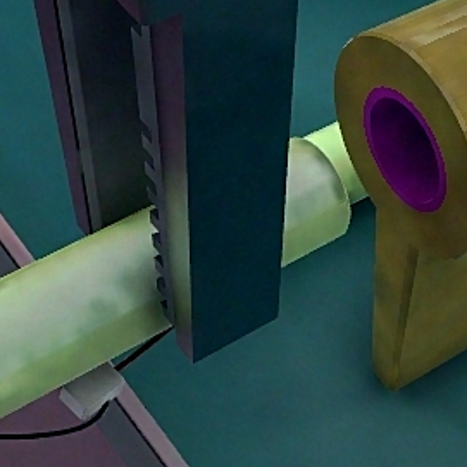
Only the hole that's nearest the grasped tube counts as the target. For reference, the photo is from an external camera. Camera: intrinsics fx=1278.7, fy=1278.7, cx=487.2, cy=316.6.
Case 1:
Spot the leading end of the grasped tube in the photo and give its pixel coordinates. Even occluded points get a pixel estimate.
(323, 183)
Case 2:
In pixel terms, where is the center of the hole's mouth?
(403, 151)
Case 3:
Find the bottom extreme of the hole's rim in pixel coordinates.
(428, 202)
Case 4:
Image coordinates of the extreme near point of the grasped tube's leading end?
(343, 173)
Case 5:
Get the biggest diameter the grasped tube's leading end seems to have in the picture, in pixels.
109 px
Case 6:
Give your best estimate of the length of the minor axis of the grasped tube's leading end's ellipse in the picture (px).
43 px
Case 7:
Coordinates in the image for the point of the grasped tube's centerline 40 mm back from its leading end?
(49, 323)
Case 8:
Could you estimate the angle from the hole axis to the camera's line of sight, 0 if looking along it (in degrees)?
62°
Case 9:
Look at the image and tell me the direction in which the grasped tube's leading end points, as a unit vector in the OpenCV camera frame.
[0.76, -0.46, 0.45]
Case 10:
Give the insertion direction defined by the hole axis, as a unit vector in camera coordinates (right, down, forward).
[0.76, -0.44, 0.47]
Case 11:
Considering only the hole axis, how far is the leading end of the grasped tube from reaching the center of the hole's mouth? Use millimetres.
10.5 mm
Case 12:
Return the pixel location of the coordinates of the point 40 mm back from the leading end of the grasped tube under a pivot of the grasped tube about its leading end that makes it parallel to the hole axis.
(47, 315)
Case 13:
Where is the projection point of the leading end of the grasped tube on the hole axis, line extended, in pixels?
(340, 181)
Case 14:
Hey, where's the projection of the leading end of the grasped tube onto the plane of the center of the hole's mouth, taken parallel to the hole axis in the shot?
(386, 153)
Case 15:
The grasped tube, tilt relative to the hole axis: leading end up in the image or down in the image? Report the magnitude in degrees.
up, 1°
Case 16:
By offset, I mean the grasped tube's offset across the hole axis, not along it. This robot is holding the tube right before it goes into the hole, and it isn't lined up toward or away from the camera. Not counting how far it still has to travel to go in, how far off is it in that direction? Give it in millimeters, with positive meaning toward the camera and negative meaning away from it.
-4.9 mm
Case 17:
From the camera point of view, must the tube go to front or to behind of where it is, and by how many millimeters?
To front, 4.9 mm
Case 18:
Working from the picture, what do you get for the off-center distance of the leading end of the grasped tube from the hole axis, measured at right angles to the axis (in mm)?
4.9 mm
